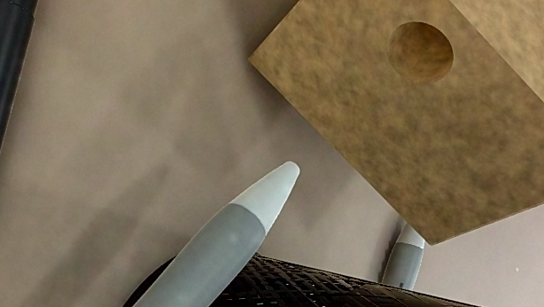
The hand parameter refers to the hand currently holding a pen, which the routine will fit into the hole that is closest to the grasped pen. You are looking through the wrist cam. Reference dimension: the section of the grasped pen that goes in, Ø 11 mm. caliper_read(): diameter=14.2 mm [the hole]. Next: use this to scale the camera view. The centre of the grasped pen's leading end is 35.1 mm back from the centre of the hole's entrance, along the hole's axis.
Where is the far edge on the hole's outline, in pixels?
(400, 75)

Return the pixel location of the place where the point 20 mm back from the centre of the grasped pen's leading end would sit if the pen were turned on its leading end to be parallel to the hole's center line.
(236, 235)

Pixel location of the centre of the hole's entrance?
(418, 53)

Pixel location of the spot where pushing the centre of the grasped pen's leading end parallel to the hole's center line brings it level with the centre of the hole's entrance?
(379, 63)

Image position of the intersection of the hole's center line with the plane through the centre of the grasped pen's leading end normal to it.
(331, 162)

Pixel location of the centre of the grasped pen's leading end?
(293, 167)

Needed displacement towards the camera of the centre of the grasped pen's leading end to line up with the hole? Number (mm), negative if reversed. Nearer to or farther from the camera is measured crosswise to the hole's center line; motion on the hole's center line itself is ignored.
8

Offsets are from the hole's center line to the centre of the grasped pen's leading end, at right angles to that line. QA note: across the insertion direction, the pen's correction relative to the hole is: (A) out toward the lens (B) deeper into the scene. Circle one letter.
A

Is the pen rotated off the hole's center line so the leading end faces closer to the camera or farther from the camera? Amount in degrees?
6° closer

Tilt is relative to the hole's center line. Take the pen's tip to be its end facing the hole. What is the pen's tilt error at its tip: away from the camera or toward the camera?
The tip is off by 6° toward the camera.
